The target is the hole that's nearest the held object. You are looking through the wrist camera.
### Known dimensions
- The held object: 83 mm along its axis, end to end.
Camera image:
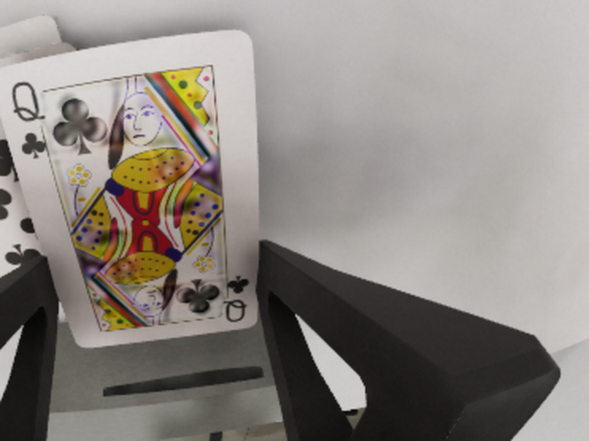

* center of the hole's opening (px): (181, 381)
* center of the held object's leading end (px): (167, 338)
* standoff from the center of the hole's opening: 34.2 mm
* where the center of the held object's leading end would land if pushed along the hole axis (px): (181, 387)

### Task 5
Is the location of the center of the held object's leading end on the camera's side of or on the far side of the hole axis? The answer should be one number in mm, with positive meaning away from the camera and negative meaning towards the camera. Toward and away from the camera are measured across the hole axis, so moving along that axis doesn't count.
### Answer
-2.1

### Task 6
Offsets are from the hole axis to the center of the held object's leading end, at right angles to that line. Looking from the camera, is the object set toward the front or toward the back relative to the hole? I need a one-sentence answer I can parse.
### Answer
It is set toward the front.

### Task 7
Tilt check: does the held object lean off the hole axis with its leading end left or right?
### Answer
left

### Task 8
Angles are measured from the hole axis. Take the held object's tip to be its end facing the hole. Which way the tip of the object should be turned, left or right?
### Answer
It should be turned to the right.

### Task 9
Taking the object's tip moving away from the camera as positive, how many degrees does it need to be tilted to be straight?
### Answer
9°

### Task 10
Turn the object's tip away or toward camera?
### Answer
away
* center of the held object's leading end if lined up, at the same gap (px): (167, 332)
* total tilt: 10 degrees
